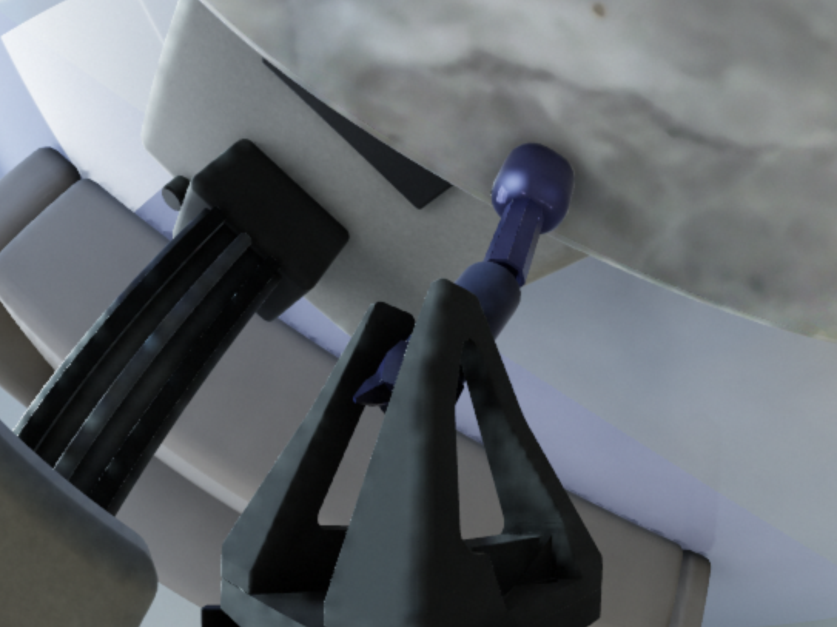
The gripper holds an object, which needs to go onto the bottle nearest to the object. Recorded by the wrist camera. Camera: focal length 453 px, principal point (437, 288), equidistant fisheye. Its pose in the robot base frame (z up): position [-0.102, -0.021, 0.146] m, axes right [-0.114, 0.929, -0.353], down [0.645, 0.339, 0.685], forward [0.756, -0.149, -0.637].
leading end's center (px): (490, 289)
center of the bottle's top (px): (502, 276)
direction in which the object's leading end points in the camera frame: [0.47, -0.49, 0.74]
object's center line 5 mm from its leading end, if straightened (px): (486, 300)
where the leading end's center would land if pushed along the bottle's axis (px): (498, 269)
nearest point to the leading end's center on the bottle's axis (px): (494, 296)
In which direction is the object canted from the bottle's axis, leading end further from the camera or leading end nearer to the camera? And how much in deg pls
further, 11°
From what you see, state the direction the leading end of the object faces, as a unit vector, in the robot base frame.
[0.19, 0.16, -0.97]
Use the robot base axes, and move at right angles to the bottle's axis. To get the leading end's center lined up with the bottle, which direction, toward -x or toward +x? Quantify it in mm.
+x, 2.4 mm
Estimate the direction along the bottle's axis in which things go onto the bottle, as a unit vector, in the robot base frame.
[0.00, 0.00, -1.00]
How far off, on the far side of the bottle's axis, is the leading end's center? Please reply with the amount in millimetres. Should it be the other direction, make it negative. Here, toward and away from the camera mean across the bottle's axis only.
-2.4
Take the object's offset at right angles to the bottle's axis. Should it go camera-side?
No.
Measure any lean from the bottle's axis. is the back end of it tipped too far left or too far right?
left
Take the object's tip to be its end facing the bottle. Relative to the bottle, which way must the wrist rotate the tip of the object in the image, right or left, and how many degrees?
Left, 9 degrees
